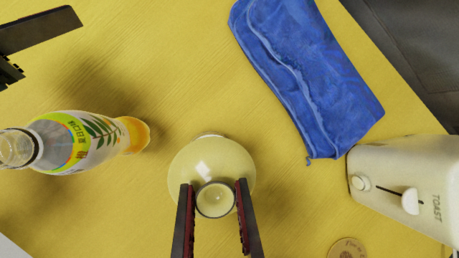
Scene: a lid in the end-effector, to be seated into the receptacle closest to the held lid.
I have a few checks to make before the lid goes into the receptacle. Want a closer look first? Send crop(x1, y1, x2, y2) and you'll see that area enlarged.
crop(140, 60, 330, 250)
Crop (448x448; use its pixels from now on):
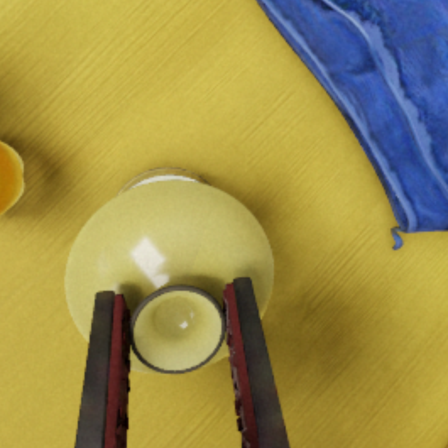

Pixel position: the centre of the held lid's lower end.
[173, 279]

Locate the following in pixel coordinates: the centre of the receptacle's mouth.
[169, 239]

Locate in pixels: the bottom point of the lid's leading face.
[172, 371]

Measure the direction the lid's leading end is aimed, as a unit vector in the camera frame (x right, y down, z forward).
[-0.14, -0.17, 0.97]

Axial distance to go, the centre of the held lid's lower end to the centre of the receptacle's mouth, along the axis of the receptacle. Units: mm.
Unclear when looking along the axis: about 123 to 151 mm. A look from the side would help.

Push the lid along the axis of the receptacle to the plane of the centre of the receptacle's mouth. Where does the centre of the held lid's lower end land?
[170, 220]

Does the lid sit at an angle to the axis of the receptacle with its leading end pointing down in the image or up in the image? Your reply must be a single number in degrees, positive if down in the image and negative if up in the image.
-9

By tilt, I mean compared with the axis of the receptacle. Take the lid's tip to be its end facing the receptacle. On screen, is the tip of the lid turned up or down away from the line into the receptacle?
up

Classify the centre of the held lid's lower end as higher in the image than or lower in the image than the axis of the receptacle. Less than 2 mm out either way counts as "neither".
Higher

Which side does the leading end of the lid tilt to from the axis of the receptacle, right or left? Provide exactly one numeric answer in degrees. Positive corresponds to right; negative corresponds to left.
-2
